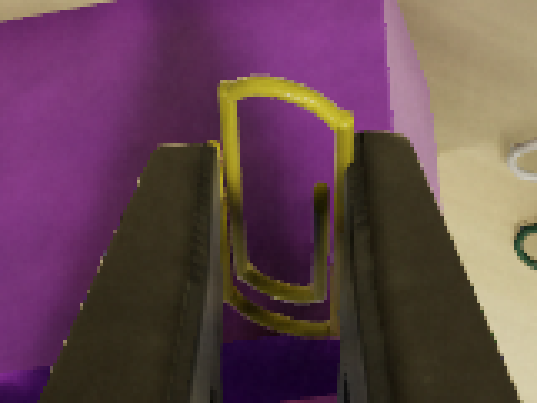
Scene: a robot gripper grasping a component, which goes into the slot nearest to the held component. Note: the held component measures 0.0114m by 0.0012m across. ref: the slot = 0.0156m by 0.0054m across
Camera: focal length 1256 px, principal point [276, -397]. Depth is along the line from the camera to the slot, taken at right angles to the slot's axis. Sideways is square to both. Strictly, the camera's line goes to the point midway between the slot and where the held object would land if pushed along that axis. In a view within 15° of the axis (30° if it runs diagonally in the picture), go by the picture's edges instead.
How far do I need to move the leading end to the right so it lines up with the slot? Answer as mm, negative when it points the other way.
-3.3

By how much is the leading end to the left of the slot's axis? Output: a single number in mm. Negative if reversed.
-3.3

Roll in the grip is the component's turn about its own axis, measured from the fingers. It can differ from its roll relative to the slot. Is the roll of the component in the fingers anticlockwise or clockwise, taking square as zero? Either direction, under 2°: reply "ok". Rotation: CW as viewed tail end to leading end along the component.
Clockwise

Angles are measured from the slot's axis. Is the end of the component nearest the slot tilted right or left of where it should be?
left

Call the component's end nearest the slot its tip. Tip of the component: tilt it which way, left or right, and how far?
10° to the right

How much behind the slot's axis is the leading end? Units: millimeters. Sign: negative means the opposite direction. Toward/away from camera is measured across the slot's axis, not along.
+1.3

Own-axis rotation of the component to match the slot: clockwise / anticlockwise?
Anticlockwise

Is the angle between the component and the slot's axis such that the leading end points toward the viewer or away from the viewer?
Away

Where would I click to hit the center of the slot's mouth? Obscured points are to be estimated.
[262, 369]

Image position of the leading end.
[281, 327]

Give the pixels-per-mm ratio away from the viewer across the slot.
11.2

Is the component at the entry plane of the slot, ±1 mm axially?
Yes

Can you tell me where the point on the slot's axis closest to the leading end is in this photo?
[259, 365]

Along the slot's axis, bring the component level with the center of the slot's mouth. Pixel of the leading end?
[284, 332]
